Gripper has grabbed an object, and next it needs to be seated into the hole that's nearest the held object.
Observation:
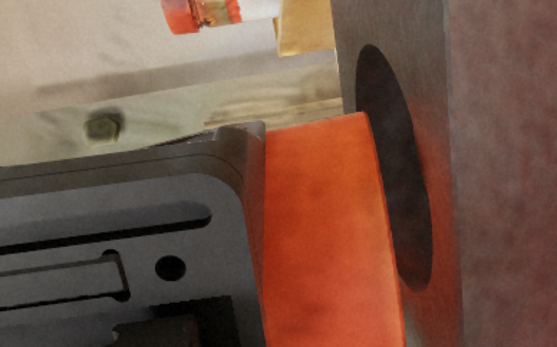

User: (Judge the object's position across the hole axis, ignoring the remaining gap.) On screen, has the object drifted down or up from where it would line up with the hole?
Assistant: Down
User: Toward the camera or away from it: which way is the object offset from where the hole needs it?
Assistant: Toward
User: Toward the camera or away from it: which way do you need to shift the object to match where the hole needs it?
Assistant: Away
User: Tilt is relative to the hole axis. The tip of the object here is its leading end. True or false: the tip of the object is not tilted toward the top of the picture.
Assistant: True
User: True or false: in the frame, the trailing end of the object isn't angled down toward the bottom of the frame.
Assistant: True
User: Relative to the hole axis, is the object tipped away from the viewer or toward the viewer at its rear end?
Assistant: away
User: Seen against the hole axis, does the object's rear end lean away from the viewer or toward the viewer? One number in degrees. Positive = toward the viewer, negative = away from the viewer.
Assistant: -8
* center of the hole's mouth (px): (385, 165)
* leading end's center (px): (383, 238)
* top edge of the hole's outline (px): (360, 51)
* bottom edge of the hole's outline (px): (414, 292)
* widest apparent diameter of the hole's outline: 255 px
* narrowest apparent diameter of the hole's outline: 58 px
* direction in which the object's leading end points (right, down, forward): [0.99, -0.14, -0.09]
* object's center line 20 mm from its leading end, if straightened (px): (314, 251)
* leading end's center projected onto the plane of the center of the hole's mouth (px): (404, 234)
